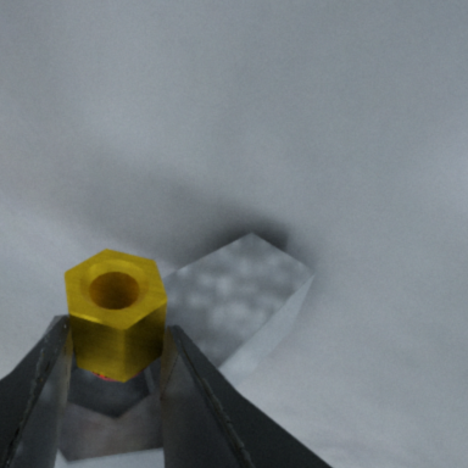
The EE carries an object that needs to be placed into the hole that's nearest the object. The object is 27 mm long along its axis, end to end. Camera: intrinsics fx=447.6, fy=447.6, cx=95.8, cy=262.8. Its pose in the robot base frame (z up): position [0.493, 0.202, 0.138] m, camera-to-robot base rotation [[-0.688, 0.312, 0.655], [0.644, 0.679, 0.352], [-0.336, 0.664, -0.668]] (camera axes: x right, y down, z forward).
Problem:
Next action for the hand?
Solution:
Move the object 2.4 mm left and 1.9 mm to the near side. Then slide it straight in.

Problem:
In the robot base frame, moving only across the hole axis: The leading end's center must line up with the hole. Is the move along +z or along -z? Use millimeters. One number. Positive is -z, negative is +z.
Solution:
-2.6

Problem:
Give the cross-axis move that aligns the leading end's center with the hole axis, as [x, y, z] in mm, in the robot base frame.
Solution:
[1.3, -1.1, 2.6]

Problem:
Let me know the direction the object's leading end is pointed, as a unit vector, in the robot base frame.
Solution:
[0.65, 0.76, -0.02]

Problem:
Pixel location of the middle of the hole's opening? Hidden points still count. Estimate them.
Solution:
(107, 372)

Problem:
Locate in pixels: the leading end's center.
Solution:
(116, 351)

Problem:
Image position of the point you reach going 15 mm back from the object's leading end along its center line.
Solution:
(115, 317)

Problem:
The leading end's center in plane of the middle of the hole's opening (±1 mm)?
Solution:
no

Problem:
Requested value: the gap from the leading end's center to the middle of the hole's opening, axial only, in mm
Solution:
7.3

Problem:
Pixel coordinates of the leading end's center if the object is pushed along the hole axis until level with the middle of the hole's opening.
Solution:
(116, 366)

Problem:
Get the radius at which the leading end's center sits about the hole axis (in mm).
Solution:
3.1

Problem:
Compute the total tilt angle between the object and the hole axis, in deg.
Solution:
1
